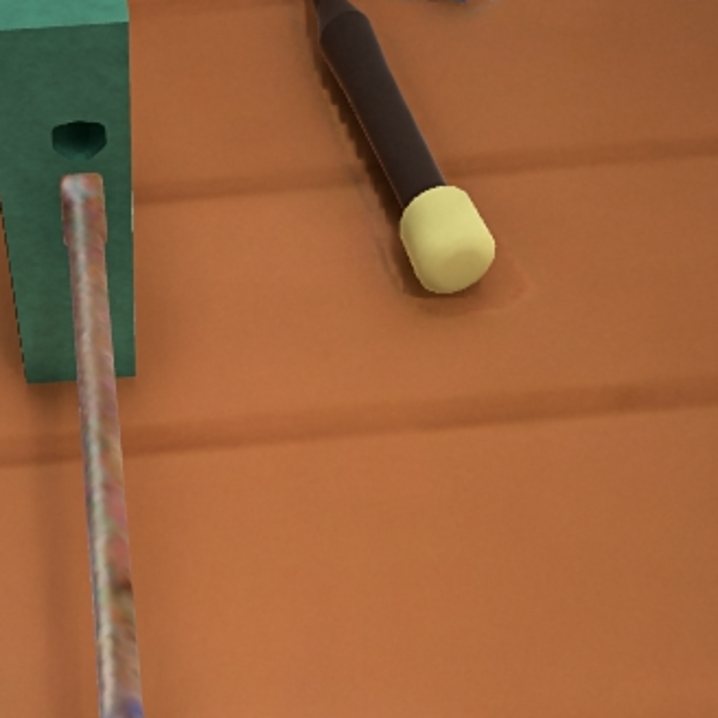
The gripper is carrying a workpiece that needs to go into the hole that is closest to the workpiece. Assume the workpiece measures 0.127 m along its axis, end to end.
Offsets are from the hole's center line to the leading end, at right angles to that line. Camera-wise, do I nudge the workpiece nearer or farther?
farther
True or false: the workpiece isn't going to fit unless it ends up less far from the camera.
False
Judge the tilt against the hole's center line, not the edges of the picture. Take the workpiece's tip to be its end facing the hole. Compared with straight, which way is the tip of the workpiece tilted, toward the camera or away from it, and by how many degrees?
Toward the camera, 5°
